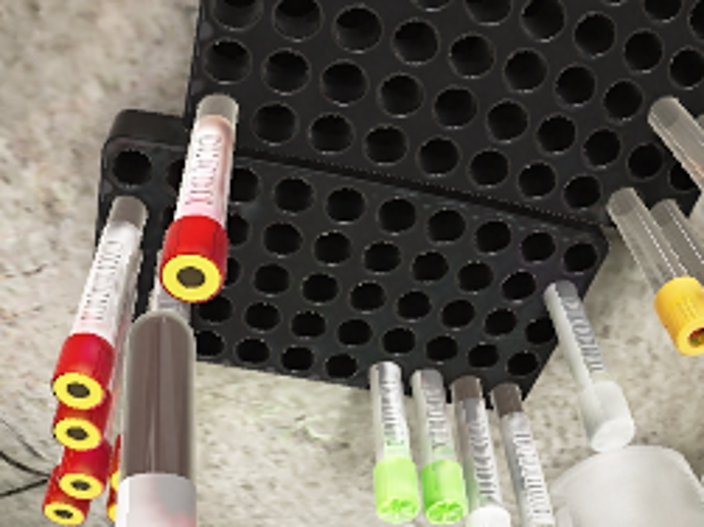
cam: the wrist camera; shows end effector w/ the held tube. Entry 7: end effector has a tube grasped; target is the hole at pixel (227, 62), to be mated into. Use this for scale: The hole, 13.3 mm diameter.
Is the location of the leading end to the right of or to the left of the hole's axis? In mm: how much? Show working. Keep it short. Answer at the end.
Leading end at [161, 317], hole at [227, 62]
Gap along the axis ≈ 114.3 mm
Pushed straight in, it lands at [208, 74]
Its miss has a component of 16.5 px left
Scale that way ≈ 3.32 px/mm
Offset = 16.5 / 3.32 = 5.0 mm
=> 5.0 mm left
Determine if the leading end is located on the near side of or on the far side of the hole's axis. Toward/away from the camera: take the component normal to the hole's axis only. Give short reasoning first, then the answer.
Leading end at [161, 317], hole at [227, 62]
Gap along the axis ≈ 114.3 mm
Pushed straight in, it lands at [208, 74]
Its miss has a component of 15.4 px to the far side
Scale that way ≈ 2.99 px/mm
Offset = 15.4 / 2.99 = 5.2 mm
=> Far side
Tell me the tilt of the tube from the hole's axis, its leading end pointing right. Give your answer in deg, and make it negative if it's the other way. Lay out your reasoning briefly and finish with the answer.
Leading end at [161, 317]
30 mm back along its center line: [157, 461]
If it were straight, that would be at [137, 441]
The difference has a component of 23.2 px right
At about 6.28 px/mm, that's 23.2 / 6.28 = 3.7 mm
Its rear end leans asin(3.7 / 30) = 7° that way, so its leading end points left
=> -7
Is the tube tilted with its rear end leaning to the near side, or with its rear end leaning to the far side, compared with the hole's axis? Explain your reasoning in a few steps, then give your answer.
If it were straight, the tube would be seen about 41° from end-on
It's seen about 51° from end-on
Its rear end leans 51 - 41 = 10° to the far side, so its leading end points to the near side
=> Far side
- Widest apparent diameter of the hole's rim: 45 px
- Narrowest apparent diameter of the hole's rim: 40 px
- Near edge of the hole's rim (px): [230, 41]
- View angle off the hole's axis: 22°
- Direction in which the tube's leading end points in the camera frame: [0.01, -0.81, 0.59]
